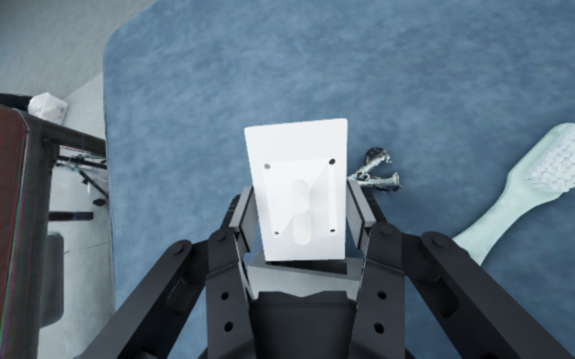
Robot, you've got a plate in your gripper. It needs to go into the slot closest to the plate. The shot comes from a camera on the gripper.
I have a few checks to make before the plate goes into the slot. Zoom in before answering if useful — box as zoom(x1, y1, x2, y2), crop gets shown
zoom(220, 80, 460, 320)
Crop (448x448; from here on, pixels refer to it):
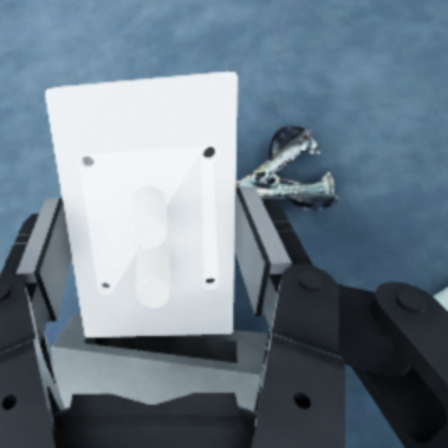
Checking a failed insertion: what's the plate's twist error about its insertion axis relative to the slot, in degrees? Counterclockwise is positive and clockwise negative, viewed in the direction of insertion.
11.8°
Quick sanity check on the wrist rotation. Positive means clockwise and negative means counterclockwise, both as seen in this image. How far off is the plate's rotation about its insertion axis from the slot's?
-11.8°
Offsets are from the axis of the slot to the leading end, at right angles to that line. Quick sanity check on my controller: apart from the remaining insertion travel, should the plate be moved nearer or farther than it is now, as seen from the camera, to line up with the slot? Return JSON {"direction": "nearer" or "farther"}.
{"direction": "nearer"}
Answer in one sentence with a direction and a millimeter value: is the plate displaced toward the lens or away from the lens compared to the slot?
It is displaced 3.8 mm away from the lens.
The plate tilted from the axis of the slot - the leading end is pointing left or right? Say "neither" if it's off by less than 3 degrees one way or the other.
neither
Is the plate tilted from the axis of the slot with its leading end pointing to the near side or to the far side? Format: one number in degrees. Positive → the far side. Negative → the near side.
5.7
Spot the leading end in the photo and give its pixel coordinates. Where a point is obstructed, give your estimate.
[157, 327]
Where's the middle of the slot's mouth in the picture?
[158, 342]
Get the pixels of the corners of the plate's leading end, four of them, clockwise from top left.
[89, 320], [227, 316], [233, 334], [84, 338]
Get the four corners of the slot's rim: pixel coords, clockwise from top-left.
[93, 325], [236, 341], [237, 363], [83, 343]
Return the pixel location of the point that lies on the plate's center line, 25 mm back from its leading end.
[153, 275]
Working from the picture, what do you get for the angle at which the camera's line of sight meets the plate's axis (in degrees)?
47.7
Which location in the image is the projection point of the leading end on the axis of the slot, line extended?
[157, 333]
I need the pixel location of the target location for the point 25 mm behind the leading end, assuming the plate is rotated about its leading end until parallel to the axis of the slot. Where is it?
[153, 272]
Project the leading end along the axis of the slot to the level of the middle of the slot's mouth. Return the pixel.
[157, 336]
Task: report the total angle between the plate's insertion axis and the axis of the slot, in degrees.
5.7
